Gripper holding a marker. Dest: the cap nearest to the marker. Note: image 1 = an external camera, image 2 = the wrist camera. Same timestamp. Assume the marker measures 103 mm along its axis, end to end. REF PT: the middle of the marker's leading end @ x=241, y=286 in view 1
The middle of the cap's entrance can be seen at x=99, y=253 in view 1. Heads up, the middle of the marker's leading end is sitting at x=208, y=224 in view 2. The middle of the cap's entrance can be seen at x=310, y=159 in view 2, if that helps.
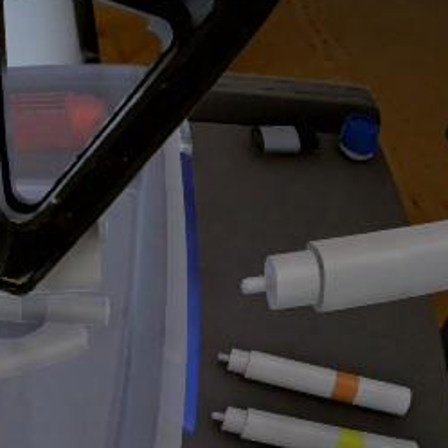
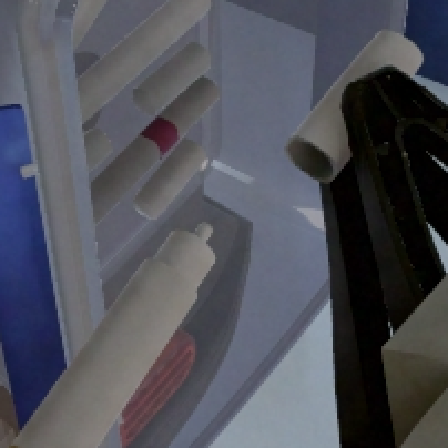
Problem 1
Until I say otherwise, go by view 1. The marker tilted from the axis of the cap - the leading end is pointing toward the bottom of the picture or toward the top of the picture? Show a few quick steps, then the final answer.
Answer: Leading end at x=241, y=286
30 mm back along its center line: x=375, y=267
If it were straight, that would be at x=369, y=273
The difference has a component of 6.5 px toward the top of the picture
At about 5.12 px/mm, that's 6.5 / 5.12 = 1.3 mm
Its back end leans asin(1.3 / 30) = 2° that way, so its leading end points toward the bottom of the picture
Answer: down

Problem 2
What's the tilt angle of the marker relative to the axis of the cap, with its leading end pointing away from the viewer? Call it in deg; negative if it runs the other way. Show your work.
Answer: Leading end at x=241, y=286
30 mm back along its center line: x=375, y=267
If it were straight, that would be at x=369, y=273
The difference has a component of 7.0 px toward the viewer
At about 2.29 px/mm, that's 7.0 / 2.29 = 3.1 mm
Its back end leans asin(3.1 / 30) = 6° that way, so its leading end points away from the viewer
Answer: 6

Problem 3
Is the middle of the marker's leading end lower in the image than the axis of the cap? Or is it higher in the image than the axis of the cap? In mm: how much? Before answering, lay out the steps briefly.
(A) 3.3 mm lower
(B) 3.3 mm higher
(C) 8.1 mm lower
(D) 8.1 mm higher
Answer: Leading end at x=241, y=286, cap at x=99, y=253
Gap along the axis ≈ 28.2 mm
Pushed straight in, it lands at x=101, y=296
Its miss has a component of 42.6 px toward the bottom of the picture
Scale that way ≈ 5.27 px/mm
Offset = 42.6 / 5.27 = 8.1 mm
Answer: C
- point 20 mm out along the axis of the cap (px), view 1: x=200, y=247
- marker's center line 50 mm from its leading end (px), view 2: x=70, y=424
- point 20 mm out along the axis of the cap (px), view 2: x=258, y=225
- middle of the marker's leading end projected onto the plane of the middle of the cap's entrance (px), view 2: x=285, y=132
